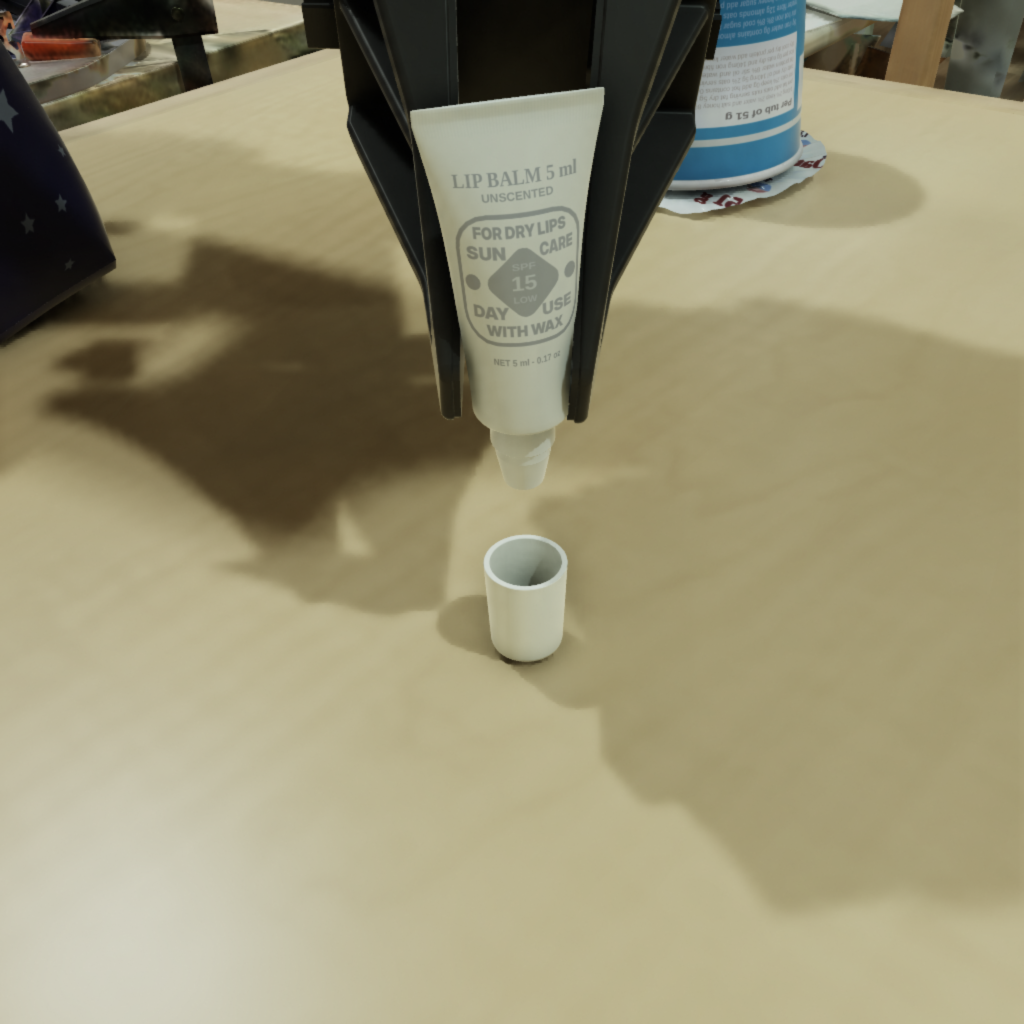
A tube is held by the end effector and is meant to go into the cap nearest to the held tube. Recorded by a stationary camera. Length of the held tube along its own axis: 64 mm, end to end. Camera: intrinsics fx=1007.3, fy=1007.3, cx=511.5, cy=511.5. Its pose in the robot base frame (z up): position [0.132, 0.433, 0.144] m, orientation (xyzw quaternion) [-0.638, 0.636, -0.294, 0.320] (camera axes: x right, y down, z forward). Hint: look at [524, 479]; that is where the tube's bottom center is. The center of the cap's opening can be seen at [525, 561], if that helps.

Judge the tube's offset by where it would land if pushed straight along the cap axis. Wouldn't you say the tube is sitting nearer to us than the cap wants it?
No

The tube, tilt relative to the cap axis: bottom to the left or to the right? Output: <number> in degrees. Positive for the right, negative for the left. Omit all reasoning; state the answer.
0

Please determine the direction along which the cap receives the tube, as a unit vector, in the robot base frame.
[0.00, 0.00, -1.00]

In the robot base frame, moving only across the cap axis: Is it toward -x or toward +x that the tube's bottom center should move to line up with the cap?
-x

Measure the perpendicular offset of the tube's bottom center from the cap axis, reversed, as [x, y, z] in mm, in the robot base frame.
[-1.5, 0.1, 0.0]

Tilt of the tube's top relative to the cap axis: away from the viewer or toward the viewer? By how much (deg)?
Toward, 5°

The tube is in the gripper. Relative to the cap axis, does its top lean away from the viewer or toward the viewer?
Toward

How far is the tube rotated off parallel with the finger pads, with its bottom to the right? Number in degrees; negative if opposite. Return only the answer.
3

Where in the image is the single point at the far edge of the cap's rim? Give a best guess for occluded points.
[524, 538]

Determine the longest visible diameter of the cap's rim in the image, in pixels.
72 px

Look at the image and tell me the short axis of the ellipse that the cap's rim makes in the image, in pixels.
47 px

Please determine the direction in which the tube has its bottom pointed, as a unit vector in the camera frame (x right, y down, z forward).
[0.04, 0.73, 0.69]

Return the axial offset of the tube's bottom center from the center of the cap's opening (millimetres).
17 mm

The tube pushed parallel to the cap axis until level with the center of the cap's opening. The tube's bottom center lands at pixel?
[526, 555]
